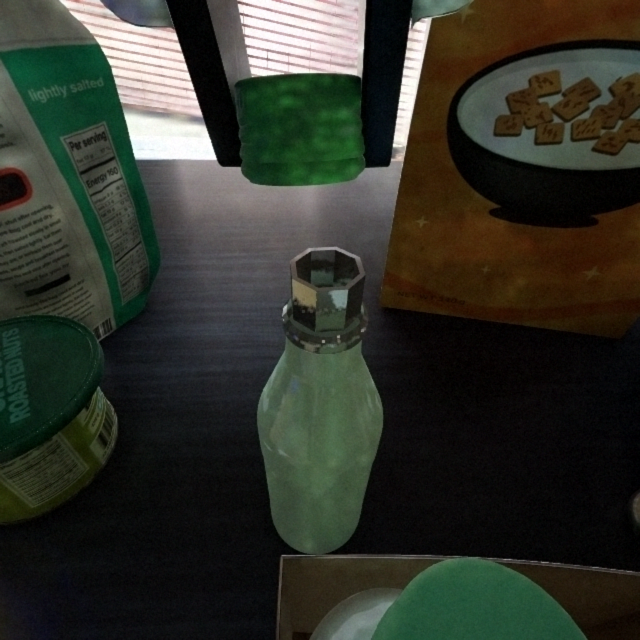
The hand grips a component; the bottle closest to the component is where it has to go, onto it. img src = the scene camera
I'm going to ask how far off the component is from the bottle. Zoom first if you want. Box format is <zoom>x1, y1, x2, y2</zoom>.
<zoom>200, 50, 520, 370</zoom>
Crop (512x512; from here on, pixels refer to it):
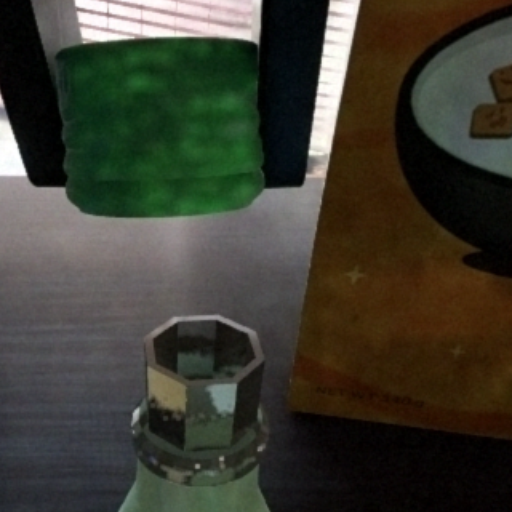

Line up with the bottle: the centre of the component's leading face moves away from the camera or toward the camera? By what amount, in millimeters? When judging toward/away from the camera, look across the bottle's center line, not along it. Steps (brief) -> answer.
Lower end at (166, 205), bottle at (203, 348)
Gap along the axis ≈ 25.9 mm
Pushed straight on, it lands at (166, 360)
Its miss has a component of 13.3 px toward the camera
Scale that way ≈ 3.69 px/mm
Offset = 13.3 / 3.69 = 3.6 mm
Answer: Away, 3.6 mm

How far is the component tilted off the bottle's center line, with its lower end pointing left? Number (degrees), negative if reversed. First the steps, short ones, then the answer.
Lower end at (166, 205)
10 mm back along its center line: (162, 122)
If it were straight, that would be at (166, 126)
The difference has a component of 5.3 px left
At about 8.04 px/mm, that's 5.3 / 8.04 = 0.7 mm
Its top leans asin(0.7 / 10) = 4° that way, so its lower end points right
Answer: -4

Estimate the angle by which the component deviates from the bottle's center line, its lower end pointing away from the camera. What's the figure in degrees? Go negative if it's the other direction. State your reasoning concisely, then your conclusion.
If it were straight, the component would be seen about 66° from end-on
It's seen about 83° from end-on
Its top leans 83 - 66 = 17° away from the camera, so its lower end points toward the camera
Answer: -17

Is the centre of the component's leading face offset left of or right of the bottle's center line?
Left

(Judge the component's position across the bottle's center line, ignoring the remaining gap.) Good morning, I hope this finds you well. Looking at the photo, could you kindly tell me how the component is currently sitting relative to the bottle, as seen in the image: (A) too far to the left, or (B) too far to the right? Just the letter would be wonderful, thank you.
A

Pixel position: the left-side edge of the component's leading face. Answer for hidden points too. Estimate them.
(71, 209)

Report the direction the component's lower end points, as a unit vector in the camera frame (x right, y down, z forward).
[0.04, 0.89, 0.45]

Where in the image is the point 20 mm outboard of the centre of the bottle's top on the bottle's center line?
(209, 235)
